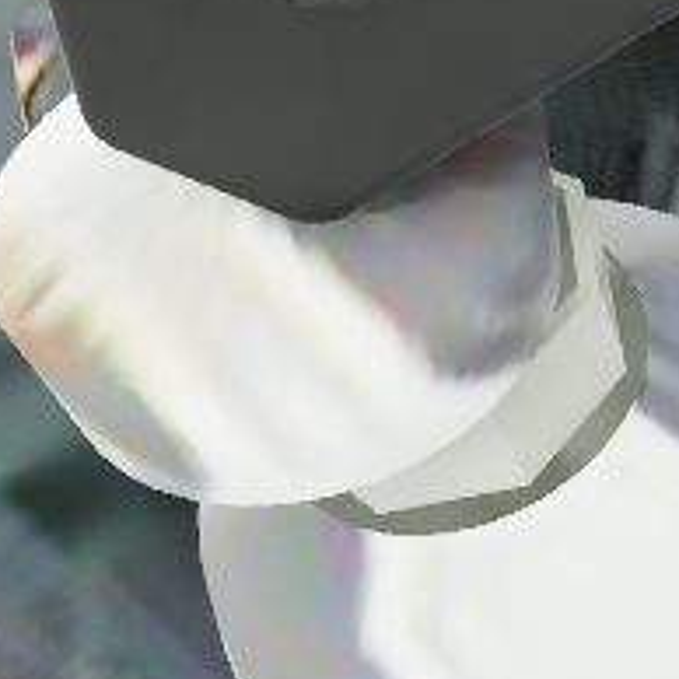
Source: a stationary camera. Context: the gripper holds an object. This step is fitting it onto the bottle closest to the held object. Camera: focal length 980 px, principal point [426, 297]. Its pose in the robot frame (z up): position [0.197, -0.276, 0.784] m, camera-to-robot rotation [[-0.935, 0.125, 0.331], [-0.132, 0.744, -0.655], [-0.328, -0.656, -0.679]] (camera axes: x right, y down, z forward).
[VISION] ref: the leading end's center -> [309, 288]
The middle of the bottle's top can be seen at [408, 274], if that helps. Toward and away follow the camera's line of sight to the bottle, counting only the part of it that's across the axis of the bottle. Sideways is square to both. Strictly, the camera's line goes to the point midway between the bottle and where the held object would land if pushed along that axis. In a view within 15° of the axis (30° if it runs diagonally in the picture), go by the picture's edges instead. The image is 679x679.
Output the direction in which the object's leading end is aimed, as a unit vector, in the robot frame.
[0.15, -0.01, -0.99]
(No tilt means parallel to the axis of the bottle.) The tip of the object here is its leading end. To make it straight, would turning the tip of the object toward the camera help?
Yes
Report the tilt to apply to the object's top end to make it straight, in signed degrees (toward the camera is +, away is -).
-5°
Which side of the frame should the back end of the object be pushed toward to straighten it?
Left
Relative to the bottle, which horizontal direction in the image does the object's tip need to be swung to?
Right
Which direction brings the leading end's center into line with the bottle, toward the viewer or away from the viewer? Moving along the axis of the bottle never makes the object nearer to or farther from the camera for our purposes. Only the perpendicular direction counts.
Away
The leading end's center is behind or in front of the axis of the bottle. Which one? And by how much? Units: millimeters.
In front, 3 mm
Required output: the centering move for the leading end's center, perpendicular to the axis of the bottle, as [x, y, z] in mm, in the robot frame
[-4.8, -5.8, 0.0]
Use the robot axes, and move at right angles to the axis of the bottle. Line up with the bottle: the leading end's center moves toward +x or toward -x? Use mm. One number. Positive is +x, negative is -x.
-5
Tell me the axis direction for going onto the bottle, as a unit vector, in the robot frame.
[0.00, 0.00, -1.00]
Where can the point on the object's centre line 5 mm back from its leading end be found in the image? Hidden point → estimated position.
[290, 240]
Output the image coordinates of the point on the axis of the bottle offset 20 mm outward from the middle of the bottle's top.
[305, 71]
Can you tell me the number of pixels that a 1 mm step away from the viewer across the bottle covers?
8.2
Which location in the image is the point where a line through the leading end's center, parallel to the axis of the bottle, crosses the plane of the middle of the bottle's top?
[339, 337]
